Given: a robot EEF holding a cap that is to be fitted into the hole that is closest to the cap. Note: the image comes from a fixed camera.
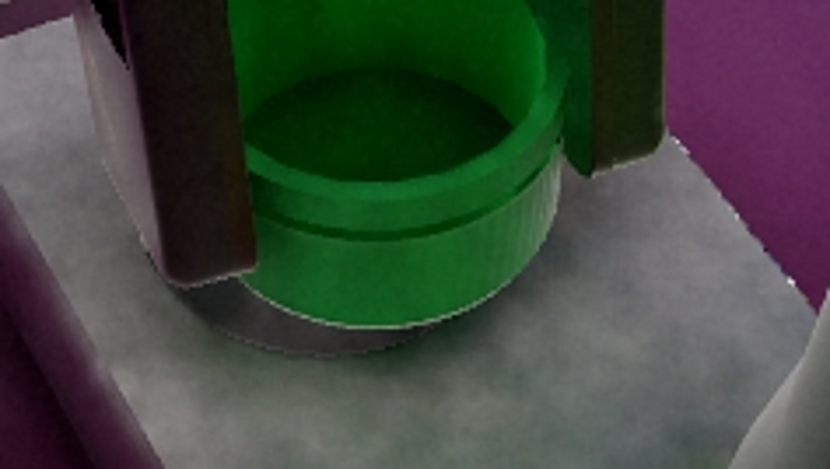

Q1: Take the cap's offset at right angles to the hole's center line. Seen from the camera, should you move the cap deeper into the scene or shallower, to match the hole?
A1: Deeper
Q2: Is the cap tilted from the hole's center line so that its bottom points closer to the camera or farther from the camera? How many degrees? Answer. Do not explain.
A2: Closer, 1°
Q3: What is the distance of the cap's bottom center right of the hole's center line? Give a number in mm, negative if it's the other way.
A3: 4.4
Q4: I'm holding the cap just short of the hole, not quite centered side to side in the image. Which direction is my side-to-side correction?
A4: Leftward.
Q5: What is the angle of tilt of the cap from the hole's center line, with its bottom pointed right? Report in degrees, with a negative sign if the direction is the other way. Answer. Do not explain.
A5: 3
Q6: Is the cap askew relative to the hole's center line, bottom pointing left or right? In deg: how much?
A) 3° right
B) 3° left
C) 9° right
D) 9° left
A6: A
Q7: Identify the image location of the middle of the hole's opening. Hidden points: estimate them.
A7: [321, 208]
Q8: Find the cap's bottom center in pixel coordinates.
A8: [375, 199]
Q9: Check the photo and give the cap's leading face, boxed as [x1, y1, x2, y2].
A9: [200, 73, 552, 338]
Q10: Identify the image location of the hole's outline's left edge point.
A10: [137, 196]
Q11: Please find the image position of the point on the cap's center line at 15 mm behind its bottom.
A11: [374, 69]
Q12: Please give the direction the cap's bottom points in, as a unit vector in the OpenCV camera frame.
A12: [0.00, 0.66, 0.75]
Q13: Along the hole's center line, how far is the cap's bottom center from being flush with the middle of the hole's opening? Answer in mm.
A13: 2.9 mm
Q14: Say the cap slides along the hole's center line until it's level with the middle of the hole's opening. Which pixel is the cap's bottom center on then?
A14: [374, 222]
